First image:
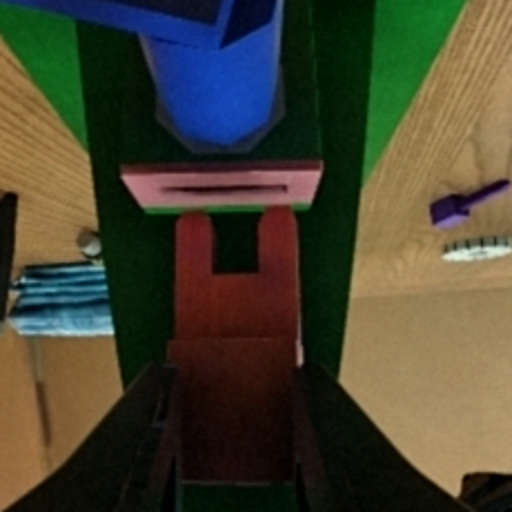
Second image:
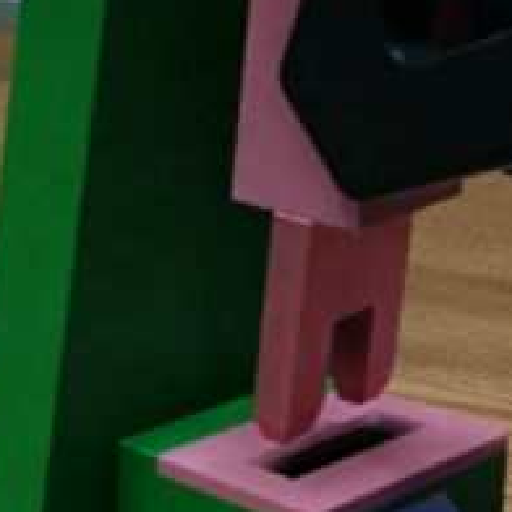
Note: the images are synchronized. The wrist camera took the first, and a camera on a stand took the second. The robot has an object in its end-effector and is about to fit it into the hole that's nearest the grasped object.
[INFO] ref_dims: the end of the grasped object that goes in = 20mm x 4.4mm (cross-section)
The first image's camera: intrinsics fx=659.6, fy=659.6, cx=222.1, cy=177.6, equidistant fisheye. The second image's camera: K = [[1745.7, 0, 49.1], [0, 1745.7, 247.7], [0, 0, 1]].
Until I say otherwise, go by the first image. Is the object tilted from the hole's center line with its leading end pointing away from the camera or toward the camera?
away
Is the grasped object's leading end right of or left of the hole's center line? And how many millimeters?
right, 2 mm
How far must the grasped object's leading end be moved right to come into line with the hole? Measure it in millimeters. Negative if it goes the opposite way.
-2
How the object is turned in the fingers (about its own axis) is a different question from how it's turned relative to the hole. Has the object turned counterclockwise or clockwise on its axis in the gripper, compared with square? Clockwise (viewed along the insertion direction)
counterclockwise
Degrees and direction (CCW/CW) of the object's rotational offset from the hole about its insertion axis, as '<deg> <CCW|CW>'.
7 CCW
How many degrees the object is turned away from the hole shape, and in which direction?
7° counterclockwise
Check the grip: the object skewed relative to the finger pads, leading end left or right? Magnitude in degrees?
0°
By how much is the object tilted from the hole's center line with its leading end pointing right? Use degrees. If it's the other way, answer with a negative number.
0
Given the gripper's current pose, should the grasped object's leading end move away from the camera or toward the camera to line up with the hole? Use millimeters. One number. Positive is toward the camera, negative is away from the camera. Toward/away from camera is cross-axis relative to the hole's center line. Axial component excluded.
0
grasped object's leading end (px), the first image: (236,209)
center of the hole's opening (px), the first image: (223,190)
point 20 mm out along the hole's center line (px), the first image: (225,307)
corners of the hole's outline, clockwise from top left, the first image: (160,188), (285,185), (283,193), (165,196)
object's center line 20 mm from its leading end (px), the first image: (237,326)
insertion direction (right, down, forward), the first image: [-0.01, -0.96, 0.28]
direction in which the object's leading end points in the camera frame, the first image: [0.00, -0.93, 0.36]
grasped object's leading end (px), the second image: (322,417)
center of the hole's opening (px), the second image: (337,442)
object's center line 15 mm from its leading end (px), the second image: (339,276)
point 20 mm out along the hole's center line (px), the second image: (346,252)
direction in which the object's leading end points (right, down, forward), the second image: [-0.06, 0.95, 0.31]
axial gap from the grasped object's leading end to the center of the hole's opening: 3 mm
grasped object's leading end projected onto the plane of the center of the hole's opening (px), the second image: (321,446)
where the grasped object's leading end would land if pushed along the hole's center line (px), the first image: (236,191)
